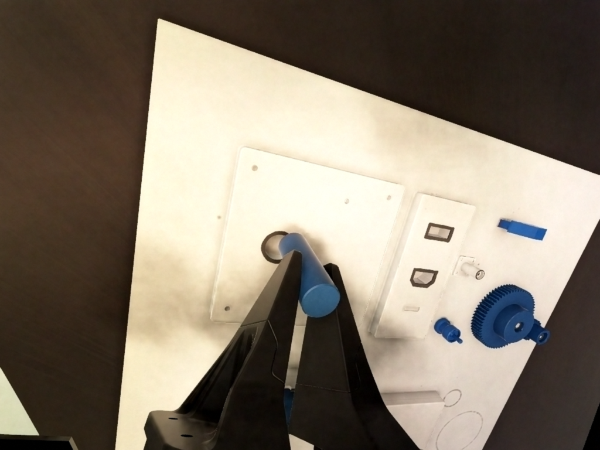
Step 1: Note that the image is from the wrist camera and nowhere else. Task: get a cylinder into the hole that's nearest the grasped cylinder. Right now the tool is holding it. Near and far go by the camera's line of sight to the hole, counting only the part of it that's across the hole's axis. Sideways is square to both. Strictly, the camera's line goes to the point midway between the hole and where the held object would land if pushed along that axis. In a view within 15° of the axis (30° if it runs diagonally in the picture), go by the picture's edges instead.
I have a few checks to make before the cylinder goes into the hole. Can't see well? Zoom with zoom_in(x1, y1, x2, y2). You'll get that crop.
zoom_in(190, 170, 330, 310)
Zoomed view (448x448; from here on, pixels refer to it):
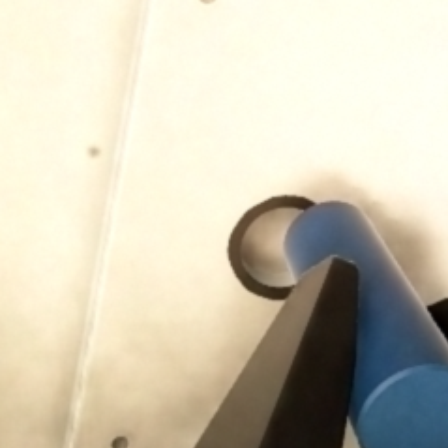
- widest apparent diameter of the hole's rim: 88 px
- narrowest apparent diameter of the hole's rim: 79 px
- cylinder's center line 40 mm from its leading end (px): (398, 378)

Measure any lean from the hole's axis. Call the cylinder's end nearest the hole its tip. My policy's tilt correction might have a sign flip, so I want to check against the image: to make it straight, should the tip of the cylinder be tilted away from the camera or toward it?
The tip should be tilted away from the camera.
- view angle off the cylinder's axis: 30°
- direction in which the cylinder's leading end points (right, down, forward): [-0.25, -0.38, 0.89]

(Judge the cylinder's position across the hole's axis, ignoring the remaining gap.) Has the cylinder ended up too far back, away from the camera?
No

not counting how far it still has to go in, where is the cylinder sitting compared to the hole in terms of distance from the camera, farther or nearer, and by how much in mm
nearer, 6 mm
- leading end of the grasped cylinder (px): (328, 242)

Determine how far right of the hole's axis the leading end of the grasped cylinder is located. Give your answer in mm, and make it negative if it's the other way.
8

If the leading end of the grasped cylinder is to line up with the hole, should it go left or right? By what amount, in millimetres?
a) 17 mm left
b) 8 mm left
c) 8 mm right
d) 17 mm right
b
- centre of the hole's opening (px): (284, 248)
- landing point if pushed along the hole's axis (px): (304, 205)
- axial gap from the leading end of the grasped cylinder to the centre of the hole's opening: 20 mm
